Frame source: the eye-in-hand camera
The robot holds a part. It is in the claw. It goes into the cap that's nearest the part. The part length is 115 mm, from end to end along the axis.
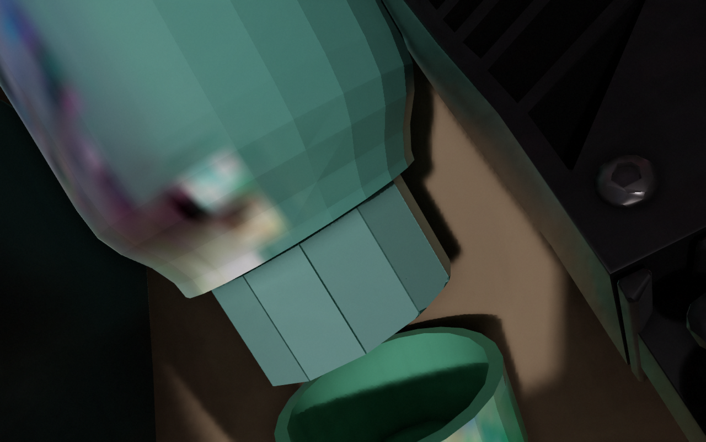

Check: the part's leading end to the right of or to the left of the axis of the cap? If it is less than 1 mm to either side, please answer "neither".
neither
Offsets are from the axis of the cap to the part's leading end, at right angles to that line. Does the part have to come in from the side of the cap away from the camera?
No
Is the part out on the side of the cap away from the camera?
No
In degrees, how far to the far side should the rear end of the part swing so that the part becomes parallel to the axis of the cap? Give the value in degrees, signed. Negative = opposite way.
-4
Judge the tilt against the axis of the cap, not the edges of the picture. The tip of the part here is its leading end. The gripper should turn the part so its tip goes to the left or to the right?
So the tip goes to the left.
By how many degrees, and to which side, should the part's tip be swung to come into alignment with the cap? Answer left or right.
9 degrees, left
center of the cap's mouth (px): (385, 388)
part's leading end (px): (357, 316)
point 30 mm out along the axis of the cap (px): (320, 226)
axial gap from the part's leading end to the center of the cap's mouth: 14.6 mm
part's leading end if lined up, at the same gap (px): (354, 311)
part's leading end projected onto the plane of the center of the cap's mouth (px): (389, 395)
